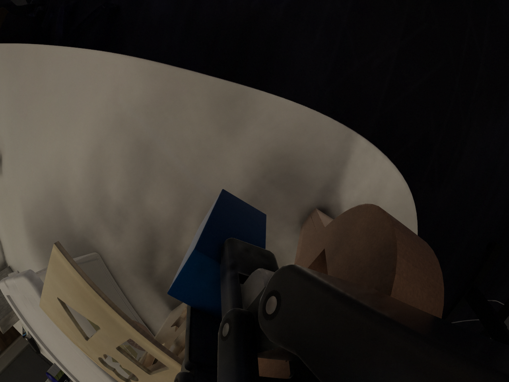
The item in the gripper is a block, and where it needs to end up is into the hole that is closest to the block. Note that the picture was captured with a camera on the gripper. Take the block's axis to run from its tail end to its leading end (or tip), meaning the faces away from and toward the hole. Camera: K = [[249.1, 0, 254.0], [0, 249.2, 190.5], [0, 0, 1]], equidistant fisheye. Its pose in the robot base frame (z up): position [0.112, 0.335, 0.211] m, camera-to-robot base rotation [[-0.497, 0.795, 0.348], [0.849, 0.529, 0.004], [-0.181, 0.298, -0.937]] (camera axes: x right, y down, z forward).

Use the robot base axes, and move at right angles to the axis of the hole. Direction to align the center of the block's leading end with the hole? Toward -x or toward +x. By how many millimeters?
1.8 mm +x

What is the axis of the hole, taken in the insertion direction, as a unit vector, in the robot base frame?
[0.00, 1.00, 0.00]

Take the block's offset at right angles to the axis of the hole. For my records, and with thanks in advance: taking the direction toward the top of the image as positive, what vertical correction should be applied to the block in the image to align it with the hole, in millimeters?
-1.9 mm

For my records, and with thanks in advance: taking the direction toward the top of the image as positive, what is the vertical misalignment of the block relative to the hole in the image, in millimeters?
+1.9 mm

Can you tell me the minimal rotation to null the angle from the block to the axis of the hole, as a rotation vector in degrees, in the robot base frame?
[8, 0, 2]

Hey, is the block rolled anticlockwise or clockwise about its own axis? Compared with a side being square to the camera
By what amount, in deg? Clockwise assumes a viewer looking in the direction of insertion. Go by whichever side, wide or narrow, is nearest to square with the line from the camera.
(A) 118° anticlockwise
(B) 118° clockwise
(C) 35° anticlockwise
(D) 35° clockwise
D

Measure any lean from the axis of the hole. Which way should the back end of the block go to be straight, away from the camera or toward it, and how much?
Away from the camera, 8 degrees.

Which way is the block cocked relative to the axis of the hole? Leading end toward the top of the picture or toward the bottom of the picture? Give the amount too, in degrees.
3° up

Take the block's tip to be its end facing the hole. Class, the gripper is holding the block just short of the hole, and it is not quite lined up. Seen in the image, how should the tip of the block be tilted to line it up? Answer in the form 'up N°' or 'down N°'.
down 3°

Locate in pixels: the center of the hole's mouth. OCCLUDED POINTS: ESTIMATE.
[308, 300]

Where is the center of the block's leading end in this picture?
[249, 263]

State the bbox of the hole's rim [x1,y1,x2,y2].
[285, 248, 332, 362]

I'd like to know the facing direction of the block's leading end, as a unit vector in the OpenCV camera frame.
[0.84, 0.51, 0.15]

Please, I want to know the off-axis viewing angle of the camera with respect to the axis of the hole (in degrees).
66

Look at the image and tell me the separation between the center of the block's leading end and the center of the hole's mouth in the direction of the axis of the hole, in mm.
37.1

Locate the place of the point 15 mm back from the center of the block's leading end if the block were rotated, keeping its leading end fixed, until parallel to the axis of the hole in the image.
[223, 247]

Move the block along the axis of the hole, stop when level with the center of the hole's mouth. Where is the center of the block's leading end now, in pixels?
[310, 297]
